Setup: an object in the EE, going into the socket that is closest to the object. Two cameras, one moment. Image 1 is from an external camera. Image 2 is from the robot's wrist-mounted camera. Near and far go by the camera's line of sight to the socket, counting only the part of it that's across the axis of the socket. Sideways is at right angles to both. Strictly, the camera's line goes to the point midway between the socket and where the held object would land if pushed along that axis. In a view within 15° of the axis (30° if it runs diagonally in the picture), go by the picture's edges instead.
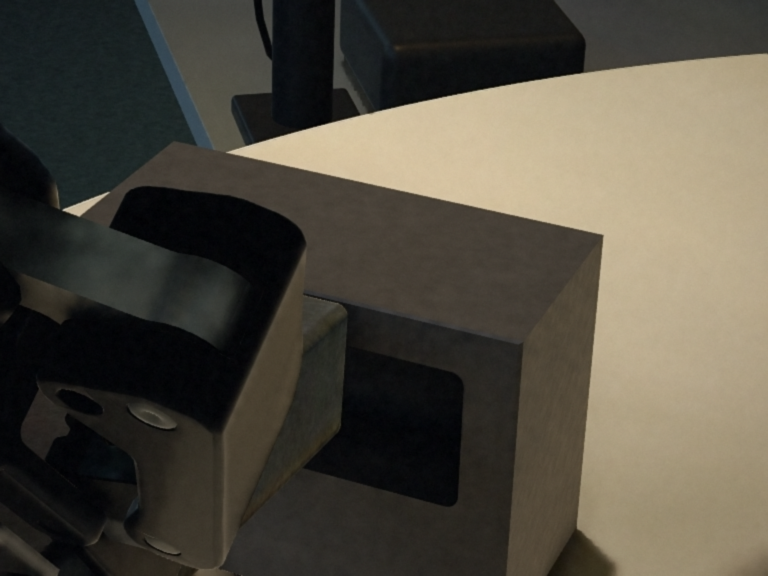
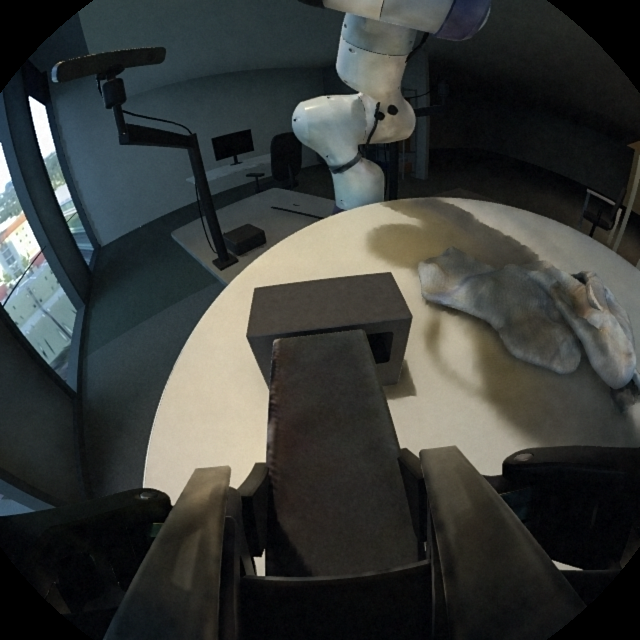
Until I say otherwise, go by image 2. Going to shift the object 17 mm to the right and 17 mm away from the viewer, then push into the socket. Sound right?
Not yet. Swing the object's tail end 6° away from the viewer, pivoting on its leading end. Then make that move, and guide it straight in.
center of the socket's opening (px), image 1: (333, 409)
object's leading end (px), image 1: (229, 338)
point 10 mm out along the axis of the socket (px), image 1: (312, 434)
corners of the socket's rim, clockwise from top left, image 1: (211, 310), (465, 373), (457, 509), (212, 443)
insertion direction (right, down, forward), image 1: [0.39, -0.43, 0.81]
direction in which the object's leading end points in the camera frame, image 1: [0.38, -0.33, 0.86]
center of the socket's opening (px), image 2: (350, 352)
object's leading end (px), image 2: (321, 350)
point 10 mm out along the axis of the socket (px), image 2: (353, 365)
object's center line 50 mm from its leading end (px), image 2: (329, 426)
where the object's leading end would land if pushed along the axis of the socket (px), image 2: (319, 339)
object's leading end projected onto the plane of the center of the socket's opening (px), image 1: (250, 318)
